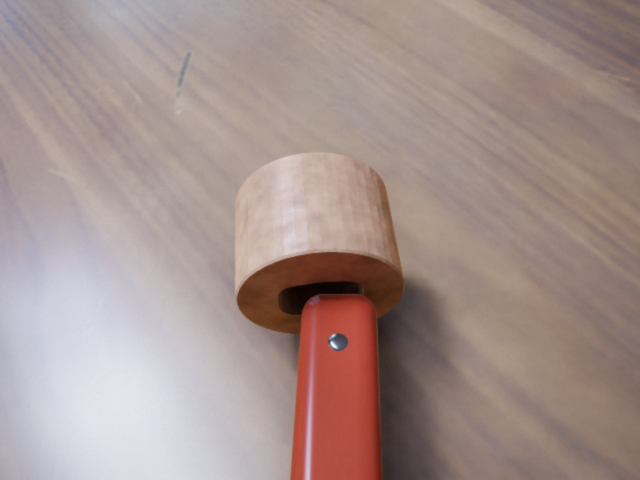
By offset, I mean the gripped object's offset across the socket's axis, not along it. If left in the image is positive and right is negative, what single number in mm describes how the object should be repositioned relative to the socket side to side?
+4.4 mm
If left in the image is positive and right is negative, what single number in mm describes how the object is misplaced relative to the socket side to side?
-4.4 mm
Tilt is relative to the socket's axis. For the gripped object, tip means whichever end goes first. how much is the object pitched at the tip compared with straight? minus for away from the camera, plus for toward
-5°
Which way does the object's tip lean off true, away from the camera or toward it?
Away
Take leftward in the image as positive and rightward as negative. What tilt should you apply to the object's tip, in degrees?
7°
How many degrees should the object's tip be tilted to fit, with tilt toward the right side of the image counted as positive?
-7°
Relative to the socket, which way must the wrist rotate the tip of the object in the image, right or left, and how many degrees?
Left, 7 degrees
